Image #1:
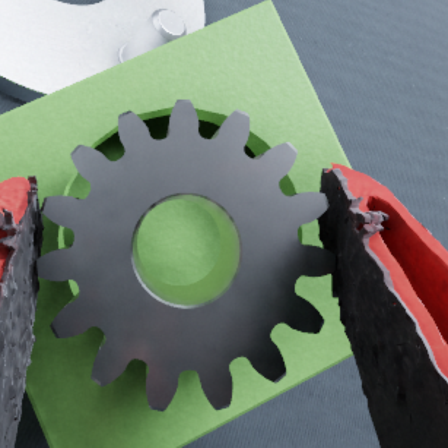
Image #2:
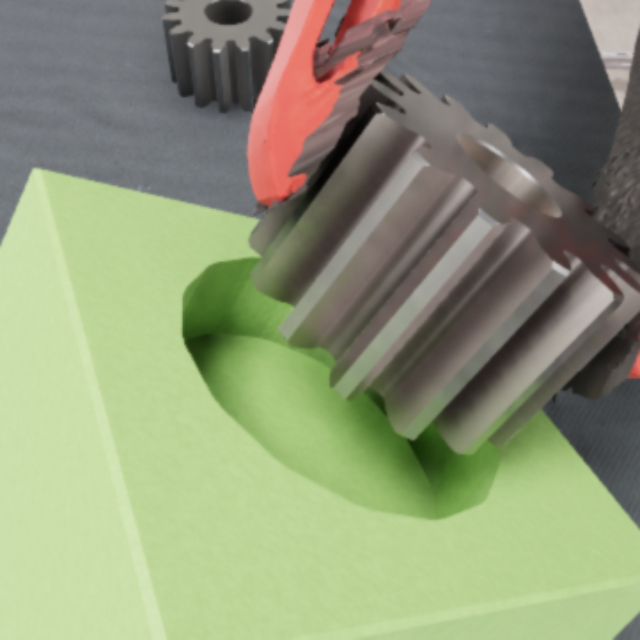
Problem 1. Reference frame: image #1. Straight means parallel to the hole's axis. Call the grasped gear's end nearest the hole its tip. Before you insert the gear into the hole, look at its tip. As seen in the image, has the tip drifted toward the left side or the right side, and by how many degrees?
The right side, 5 degrees
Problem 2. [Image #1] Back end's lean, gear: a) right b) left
b
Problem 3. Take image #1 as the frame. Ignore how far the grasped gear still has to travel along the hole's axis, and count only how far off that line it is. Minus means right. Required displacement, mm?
-1.6 mm
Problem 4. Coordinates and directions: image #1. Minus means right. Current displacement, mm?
1.6 mm
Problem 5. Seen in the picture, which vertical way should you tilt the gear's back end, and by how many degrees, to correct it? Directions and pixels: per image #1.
Down, 3°
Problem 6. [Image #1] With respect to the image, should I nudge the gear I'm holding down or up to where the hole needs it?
up
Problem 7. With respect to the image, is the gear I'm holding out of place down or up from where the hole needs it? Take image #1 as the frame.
down
